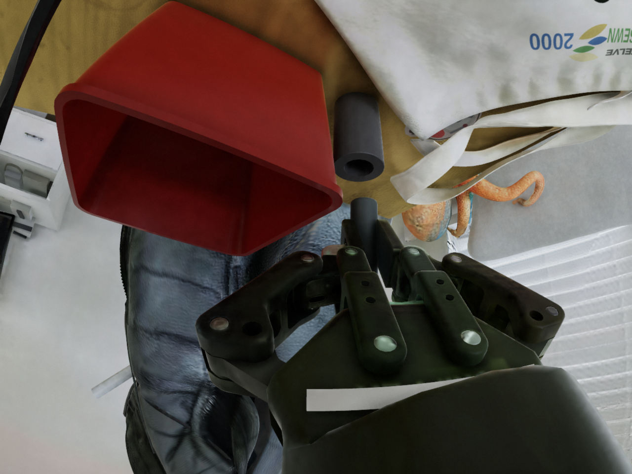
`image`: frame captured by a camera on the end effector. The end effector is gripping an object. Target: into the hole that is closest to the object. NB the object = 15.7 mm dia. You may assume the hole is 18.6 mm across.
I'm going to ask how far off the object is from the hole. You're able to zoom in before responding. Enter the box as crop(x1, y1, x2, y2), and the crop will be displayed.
crop(310, 130, 440, 260)
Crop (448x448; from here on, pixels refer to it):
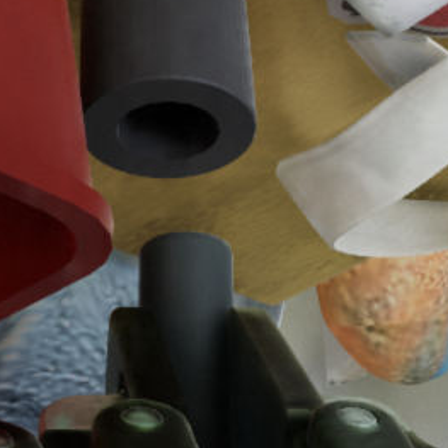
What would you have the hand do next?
Swing the object's tail end 8 deg towards the camera, pivoting on its leading end. Shift the object 2.6 mm left. Then guide it straight in.
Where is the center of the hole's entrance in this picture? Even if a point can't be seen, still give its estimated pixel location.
(167, 132)
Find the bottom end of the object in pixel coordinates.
(185, 244)
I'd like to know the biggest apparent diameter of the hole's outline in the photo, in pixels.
104 px
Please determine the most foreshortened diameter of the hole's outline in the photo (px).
59 px
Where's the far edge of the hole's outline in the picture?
(168, 160)
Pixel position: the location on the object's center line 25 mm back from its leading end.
(186, 387)
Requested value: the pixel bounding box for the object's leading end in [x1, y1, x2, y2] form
[139, 227, 232, 260]
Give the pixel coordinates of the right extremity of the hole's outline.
(219, 131)
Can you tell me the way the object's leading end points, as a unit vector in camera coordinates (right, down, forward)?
[0.04, -0.97, 0.24]
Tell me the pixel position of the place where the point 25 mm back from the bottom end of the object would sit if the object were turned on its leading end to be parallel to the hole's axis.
(188, 381)
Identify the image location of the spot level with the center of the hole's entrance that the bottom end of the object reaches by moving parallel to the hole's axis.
(182, 131)
